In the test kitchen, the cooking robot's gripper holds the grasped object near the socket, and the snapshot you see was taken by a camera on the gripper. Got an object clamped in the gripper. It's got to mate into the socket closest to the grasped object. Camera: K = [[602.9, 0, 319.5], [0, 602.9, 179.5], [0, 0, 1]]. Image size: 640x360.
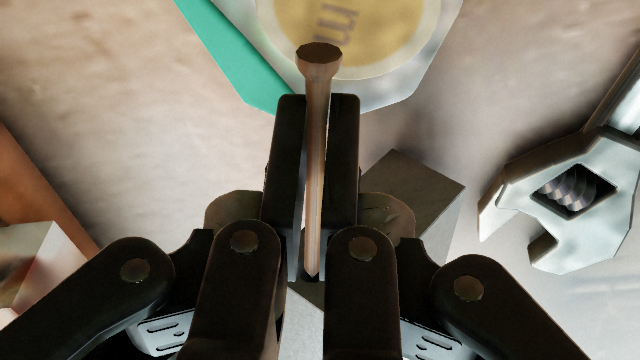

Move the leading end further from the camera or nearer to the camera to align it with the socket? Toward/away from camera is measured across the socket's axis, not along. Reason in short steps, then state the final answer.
Leading end at x=312, y=277, socket at x=312, y=269
Gap along the axis ≈ 0.6 mm
Pushed straight in, it lands at x=312, y=279
Its miss has a component of 9.6 px nearer to the camera
Scale that way ≈ 2.84 px/mm
Offset = 9.6 / 2.84 = 3.4 mm
Answer: further

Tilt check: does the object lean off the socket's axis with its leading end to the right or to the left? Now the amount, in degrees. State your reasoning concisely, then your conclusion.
Leading end at x=312, y=277
50 mm back along its center line: x=316, y=132
If it were straight, that would be at x=315, y=145
The difference has a component of 0.8 px to the right
At about 4.37 px/mm, that's 0.8 / 4.37 = 0.2 mm
Its tail end leans asin(0.2 / 50) = 0° that way
Answer: 0 degrees

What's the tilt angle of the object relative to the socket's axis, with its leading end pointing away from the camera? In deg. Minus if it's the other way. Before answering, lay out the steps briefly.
Leading end at x=312, y=277
50 mm back along its center line: x=316, y=132
If it were straight, that would be at x=315, y=145
The difference has a component of 14.0 px further from the camera
At about 2.87 px/mm, that's 14.0 / 2.87 = 4.9 mm
Its tail end leans asin(4.9 / 50) = 6° that way, so its leading end points nearer to the camera
Answer: -6
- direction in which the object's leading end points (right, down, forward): [-0.03, 0.77, 0.63]
